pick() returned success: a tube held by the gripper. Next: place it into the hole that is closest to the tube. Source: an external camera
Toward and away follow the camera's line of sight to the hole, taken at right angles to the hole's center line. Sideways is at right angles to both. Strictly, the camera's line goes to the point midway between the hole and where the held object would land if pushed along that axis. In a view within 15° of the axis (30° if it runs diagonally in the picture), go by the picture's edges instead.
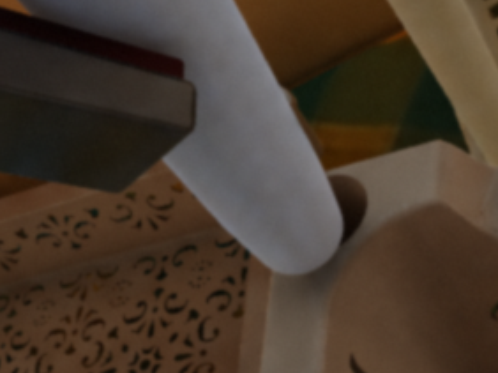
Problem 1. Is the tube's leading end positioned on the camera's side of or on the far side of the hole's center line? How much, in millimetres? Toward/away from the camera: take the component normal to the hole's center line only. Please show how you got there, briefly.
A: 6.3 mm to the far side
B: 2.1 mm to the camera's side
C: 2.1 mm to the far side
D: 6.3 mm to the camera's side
Leading end at (297, 230), hole at (324, 214)
Gap along the axis ≈ 7.5 mm
Pushed straight in, it lands at (319, 254)
Its miss has a component of 26.8 px towards the camera
Scale that way ≈ 4.26 px/mm
Offset = 26.8 / 4.26 = 6.3 mm
Final answer: D
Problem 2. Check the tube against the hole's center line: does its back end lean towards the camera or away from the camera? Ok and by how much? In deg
towards, 21°
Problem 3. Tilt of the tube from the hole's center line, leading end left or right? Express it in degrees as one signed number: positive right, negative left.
-3
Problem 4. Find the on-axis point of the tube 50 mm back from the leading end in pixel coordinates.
(190, 79)
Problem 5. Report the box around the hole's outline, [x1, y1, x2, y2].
[282, 174, 368, 255]
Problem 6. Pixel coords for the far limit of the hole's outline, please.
(302, 190)
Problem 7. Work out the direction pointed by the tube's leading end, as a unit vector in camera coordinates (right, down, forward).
[0.25, 0.34, 0.91]
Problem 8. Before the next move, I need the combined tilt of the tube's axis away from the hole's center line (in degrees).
21°
